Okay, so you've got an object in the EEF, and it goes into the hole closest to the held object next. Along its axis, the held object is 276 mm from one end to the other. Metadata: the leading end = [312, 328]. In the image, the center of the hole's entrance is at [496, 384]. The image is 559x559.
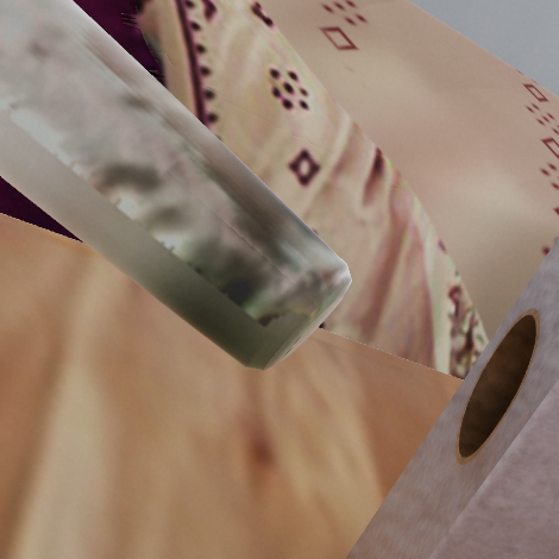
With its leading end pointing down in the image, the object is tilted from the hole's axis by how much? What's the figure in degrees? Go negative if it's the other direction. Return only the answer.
15
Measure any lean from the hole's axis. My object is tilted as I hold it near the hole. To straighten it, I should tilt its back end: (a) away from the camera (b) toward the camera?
b
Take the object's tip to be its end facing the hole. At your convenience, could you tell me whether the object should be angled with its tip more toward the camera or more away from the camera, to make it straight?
Away
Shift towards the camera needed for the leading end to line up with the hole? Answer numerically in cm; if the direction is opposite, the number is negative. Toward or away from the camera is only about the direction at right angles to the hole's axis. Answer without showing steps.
0.85
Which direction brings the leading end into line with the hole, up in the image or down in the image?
Up
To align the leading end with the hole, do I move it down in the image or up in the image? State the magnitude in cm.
Up, 0.54 cm
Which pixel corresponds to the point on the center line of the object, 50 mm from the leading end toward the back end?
[46, 96]
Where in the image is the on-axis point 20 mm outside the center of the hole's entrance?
[386, 328]
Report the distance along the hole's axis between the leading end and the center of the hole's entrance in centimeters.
2.96 cm
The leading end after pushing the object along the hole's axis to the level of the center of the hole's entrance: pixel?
[471, 407]
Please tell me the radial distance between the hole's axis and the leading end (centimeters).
1.01 cm
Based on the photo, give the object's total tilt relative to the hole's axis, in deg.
17°
